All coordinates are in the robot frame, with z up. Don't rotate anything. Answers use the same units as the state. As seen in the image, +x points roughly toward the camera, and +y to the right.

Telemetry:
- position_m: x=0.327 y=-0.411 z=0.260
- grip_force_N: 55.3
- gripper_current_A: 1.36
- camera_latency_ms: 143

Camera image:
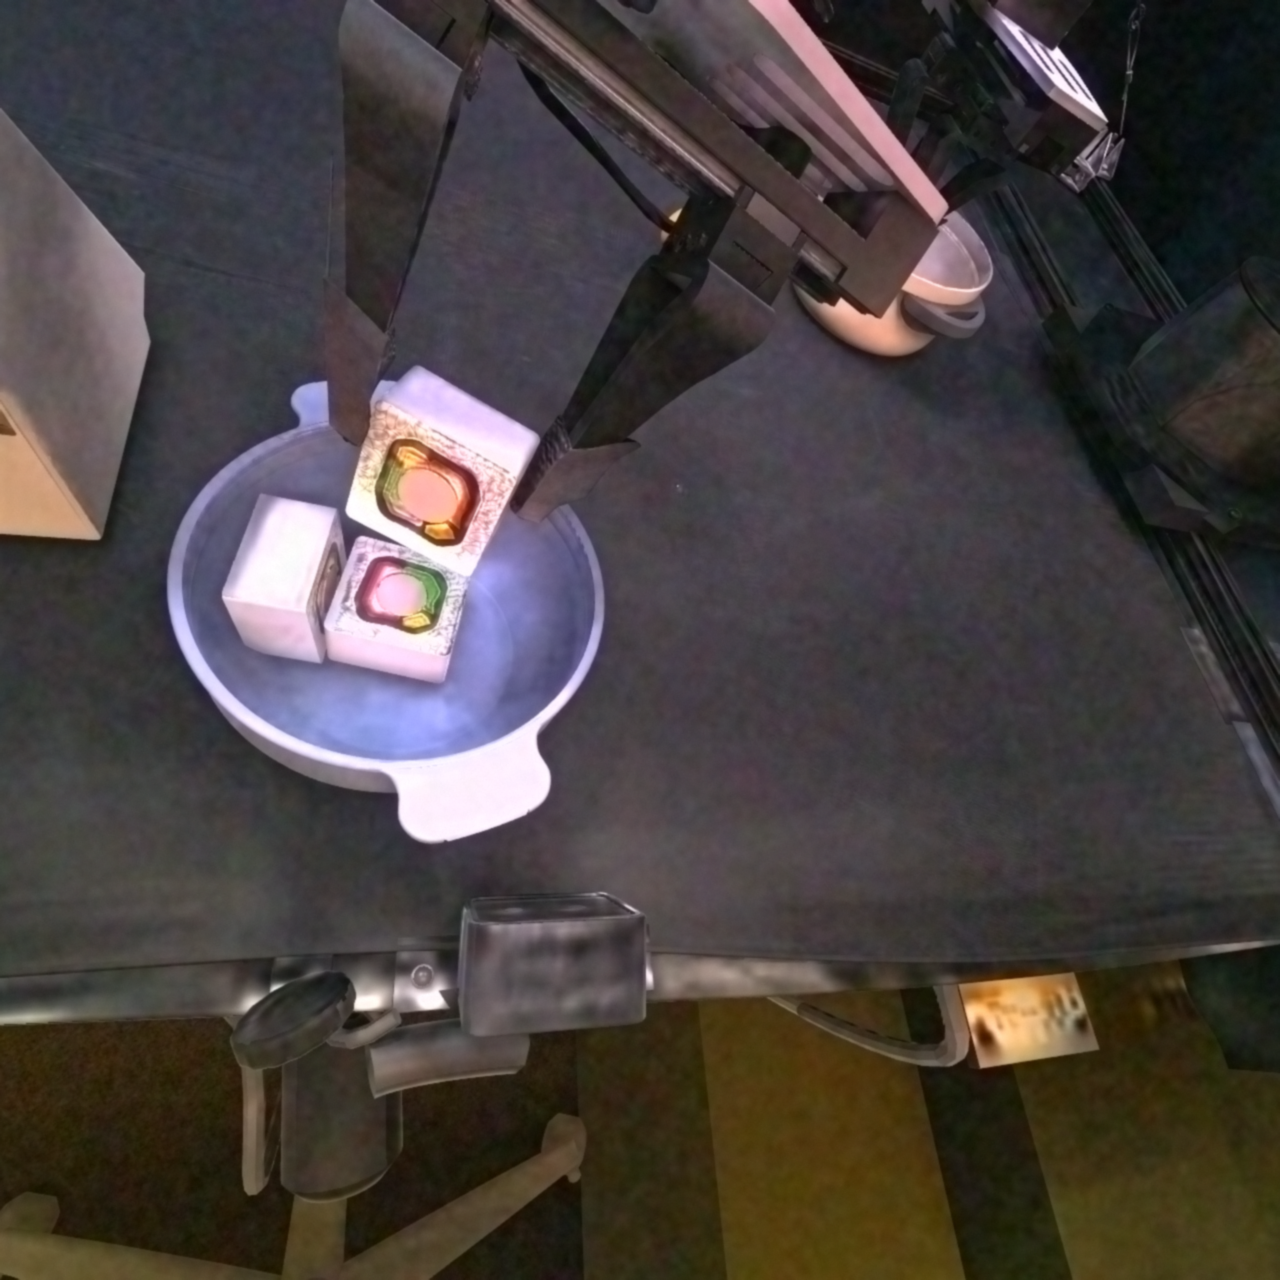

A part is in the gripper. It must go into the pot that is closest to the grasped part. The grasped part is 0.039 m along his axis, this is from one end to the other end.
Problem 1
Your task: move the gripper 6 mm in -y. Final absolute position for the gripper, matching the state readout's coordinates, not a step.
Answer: x=0.327 y=-0.417 z=0.260

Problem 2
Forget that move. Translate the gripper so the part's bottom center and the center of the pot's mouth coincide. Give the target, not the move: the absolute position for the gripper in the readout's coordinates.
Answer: x=0.337 y=-0.413 z=0.250
